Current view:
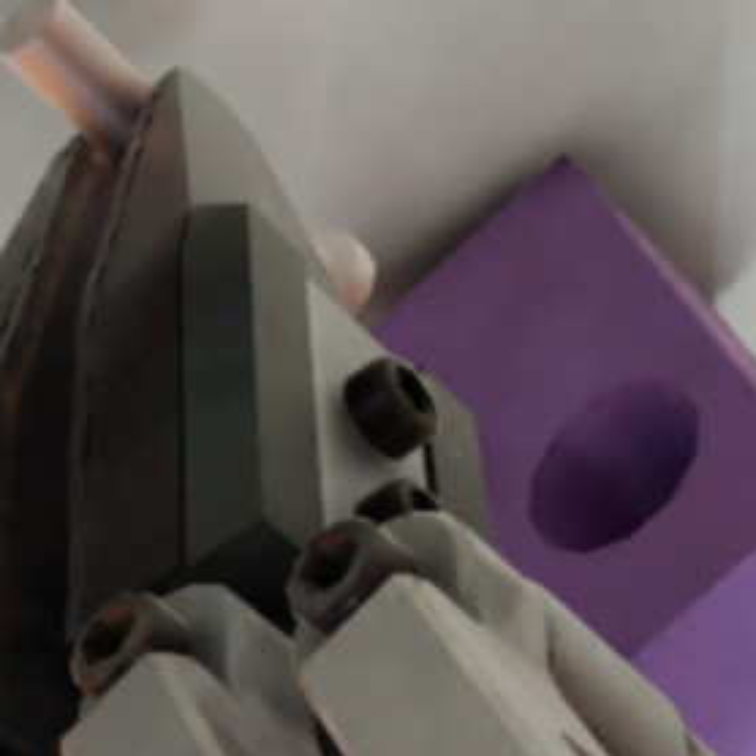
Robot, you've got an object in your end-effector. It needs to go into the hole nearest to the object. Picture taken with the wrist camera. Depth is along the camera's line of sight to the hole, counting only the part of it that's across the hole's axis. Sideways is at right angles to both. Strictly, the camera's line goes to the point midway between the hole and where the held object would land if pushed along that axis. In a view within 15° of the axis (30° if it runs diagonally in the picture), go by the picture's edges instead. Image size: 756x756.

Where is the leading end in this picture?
(319, 304)
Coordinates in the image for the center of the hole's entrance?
(612, 464)
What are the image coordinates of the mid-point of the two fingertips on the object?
(158, 115)
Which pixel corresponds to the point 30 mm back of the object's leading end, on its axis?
(26, 22)
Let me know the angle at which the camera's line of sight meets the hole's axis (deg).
52°
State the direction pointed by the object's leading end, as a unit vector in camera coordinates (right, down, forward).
[0.62, 0.61, 0.49]
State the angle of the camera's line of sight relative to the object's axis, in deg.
61°
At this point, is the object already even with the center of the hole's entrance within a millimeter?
No
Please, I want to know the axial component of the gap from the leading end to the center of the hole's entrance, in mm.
30.3 mm
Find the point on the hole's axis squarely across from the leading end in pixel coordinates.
(366, 229)
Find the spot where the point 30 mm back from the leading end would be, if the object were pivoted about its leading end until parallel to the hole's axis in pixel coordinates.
(26, 34)
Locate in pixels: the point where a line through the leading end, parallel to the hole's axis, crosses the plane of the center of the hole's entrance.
(571, 536)
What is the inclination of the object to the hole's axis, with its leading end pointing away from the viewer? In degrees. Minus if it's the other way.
-3
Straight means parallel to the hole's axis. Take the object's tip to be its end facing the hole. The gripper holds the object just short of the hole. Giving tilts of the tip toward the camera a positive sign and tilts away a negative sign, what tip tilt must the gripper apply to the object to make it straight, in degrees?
-3°
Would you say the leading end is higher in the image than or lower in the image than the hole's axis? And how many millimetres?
Lower, 6.1 mm
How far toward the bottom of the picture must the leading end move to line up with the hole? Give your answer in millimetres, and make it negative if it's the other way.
-6.1
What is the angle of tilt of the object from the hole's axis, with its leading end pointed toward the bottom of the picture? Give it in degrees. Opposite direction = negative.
1
